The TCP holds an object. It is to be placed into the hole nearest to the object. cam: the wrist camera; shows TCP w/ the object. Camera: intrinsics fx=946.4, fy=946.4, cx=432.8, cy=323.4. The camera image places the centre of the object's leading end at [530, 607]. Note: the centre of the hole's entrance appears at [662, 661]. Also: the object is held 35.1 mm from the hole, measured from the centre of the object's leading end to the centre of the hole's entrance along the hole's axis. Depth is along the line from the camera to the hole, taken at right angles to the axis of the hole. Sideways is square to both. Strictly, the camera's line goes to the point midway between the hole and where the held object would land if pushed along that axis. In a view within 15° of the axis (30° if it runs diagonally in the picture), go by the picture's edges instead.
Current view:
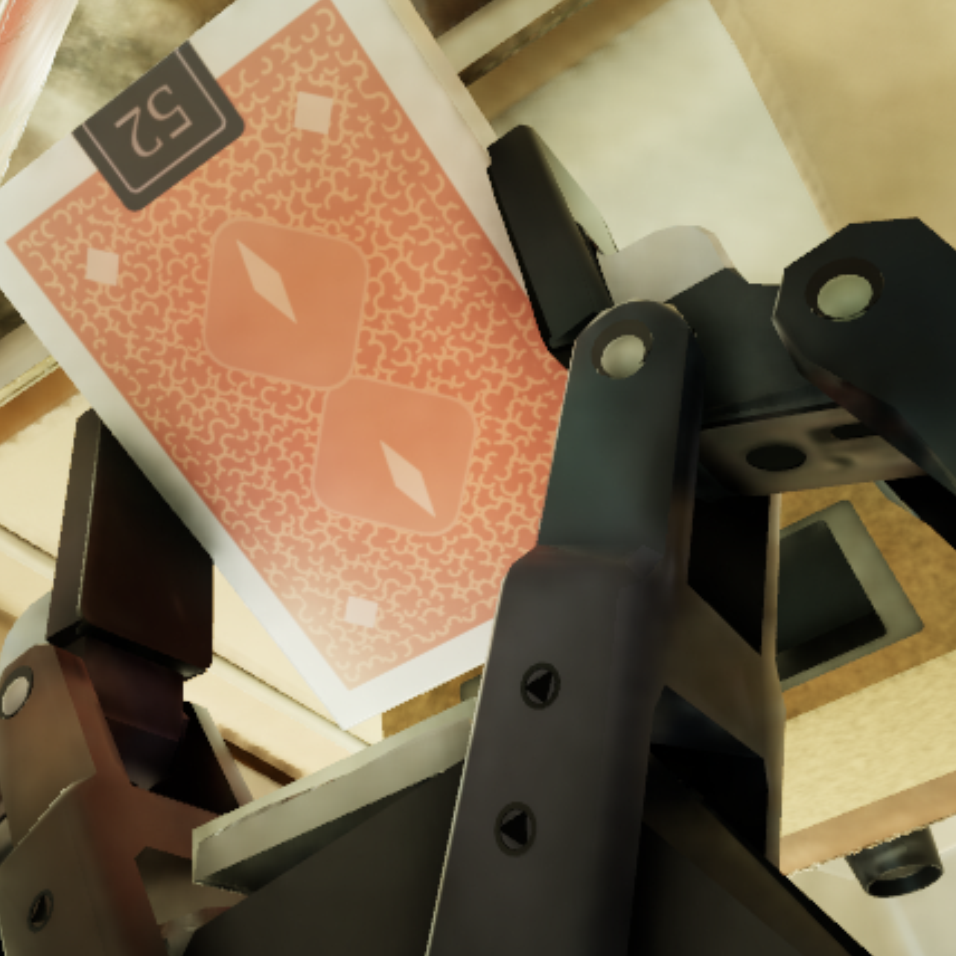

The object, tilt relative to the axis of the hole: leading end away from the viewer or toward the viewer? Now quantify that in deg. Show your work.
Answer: If it were straight, the object would be seen about 40° from end-on
It's seen about 64° from end-on
Its rear end leans 64 - 40 = 24° away from the viewer, so its leading end points toward the viewer
=> toward, 24°
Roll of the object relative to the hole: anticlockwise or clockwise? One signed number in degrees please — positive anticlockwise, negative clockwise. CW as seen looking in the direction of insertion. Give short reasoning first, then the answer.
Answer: Across its leading end, its midline runs from [357, 694] to [728, 509]
Matched to the hole, that would run from [356, 694] to [727, 508]
So it's rolled about 0°
=> 0
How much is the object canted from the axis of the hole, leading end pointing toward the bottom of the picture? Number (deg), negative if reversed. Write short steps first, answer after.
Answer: Leading end at [530, 607]
50 mm back along its center line: [337, 338]
If it were straight, that would be at [319, 425]
The difference has a component of 78.3 px toward the top of the picture
At about 7.69 px/mm, that's 78.3 / 7.69 = 10.2 mm
Its rear end leans asin(10.2 / 50) = 12° that way, so its leading end points toward the bottom of the picture
=> 12
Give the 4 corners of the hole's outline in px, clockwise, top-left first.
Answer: [481, 682], [823, 518], [890, 636], [502, 804]
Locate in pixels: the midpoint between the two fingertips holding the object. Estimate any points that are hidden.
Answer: [327, 286]
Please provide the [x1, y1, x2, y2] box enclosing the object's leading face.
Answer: [343, 479, 738, 734]
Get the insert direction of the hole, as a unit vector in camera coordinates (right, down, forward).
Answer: [0.56, 0.61, 0.56]
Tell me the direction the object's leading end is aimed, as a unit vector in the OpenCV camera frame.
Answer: [0.56, 0.81, 0.16]
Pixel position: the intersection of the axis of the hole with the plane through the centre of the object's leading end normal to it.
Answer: [562, 567]
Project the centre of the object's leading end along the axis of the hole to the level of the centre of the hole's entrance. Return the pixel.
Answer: [634, 697]
